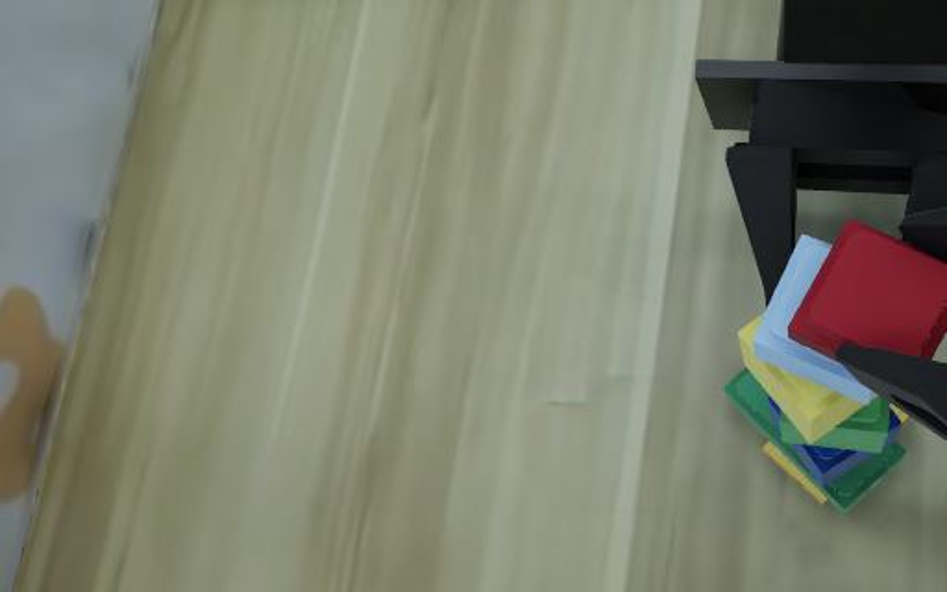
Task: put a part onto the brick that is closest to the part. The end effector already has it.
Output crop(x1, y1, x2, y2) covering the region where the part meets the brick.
crop(667, 180, 947, 460)
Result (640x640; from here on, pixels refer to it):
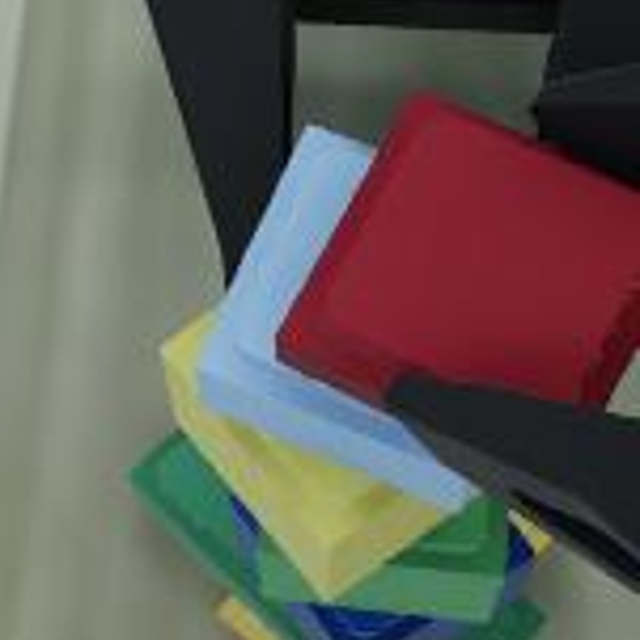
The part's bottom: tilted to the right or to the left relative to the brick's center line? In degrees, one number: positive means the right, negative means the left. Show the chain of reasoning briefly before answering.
Bottom at [481, 302]
10 mm back along its center line: [487, 274]
If it were straight, that would be at [486, 275]
The difference has a component of 1.2 px to the right
At about 10.31 px/mm, that's 1.2 / 10.31 = 0.1 mm
Its tail end leans asin(0.1 / 10) = 1° that way, so its bottom points to the left
=> -1
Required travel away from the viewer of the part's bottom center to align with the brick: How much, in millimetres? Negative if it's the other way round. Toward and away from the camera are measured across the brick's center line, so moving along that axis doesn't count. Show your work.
Bottom at [481, 302], brick at [386, 284]
Gap along the axis ≈ 4.2 mm
Pushed straight on, it lands at [480, 312]
Its miss has a component of 19.2 px toward the viewer
Scale that way ≈ 8.76 px/mm
Offset = 19.2 / 8.76 = 2.2 mm
=> 2.2
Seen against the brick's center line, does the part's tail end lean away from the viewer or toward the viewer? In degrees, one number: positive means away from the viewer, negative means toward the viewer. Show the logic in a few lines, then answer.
Bottom at [481, 302]
10 mm back along its center line: [487, 274]
If it were straight, that would be at [486, 275]
The difference has a component of 1.1 px away from the viewer
At about 9.23 px/mm, that's 1.1 / 9.23 = 0.1 mm
Its tail end leans asin(0.1 / 10) = 1° that way, so its bottom points toward the viewer
=> 1
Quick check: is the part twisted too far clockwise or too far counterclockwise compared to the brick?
clockwise
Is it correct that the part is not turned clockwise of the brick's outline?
No
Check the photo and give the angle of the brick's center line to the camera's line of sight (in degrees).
16
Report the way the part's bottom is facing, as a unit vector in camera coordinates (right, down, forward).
[0.27, 0.30, 0.92]
